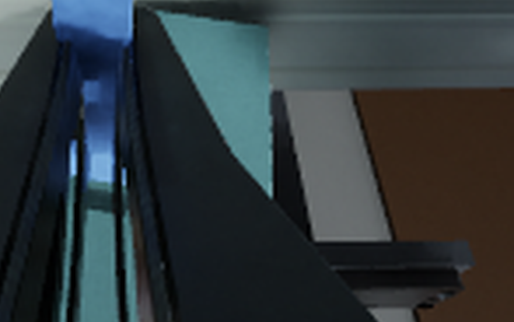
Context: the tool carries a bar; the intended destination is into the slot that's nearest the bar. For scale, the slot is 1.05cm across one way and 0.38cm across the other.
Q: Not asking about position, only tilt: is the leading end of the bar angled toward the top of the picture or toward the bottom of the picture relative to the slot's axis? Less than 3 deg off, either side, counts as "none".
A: down

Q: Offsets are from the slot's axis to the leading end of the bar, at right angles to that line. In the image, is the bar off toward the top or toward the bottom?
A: Bottom

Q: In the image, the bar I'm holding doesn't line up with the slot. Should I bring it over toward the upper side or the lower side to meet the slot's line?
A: upper

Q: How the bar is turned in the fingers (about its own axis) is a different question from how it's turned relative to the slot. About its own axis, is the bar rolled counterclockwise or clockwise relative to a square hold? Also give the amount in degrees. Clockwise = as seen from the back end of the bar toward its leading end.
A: 9 deg clockwise
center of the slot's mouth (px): [102, 200]
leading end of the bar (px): [99, 171]
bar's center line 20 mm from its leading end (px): [98, 111]
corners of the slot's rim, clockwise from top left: [78, 185], [129, 194], [127, 216], [74, 206]
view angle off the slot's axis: 14 deg

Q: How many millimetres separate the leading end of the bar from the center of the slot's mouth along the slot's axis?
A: Can't tell exactly from nearly end-on: probably 24 to 40 mm. A side view would help.
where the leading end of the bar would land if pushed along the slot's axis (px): [99, 216]
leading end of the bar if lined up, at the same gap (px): [102, 153]
